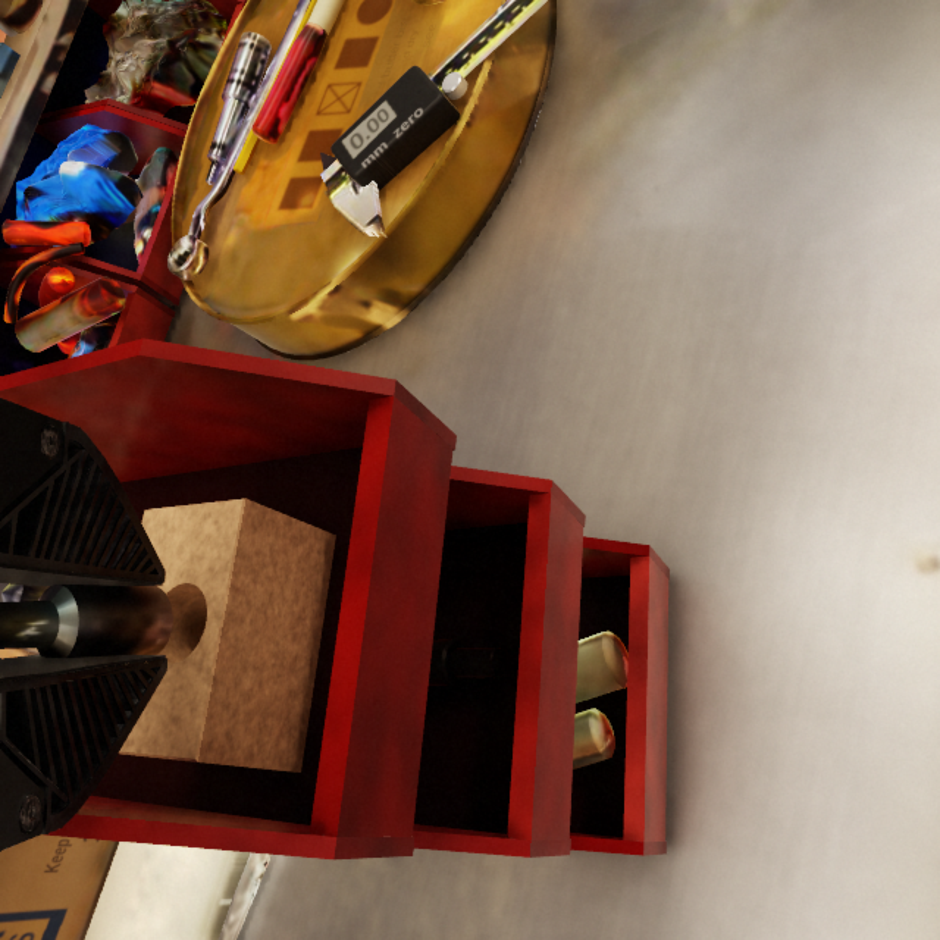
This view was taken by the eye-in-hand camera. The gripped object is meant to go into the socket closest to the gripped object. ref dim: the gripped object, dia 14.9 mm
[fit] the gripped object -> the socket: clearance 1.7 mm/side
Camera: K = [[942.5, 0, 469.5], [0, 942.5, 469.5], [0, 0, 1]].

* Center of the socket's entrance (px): (178, 623)
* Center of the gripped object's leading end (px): (149, 620)
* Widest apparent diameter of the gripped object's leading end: 72 px
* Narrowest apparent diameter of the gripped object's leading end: 45 px
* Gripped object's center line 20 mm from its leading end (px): (63, 623)
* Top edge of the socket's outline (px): (190, 583)
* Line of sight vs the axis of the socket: 51°
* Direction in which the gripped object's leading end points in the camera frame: [0.56, 0.10, 0.82]
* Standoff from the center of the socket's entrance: 12.3 mm
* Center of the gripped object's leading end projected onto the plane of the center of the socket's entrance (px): (194, 631)

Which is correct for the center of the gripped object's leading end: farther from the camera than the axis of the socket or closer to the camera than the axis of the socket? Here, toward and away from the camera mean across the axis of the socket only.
Closer
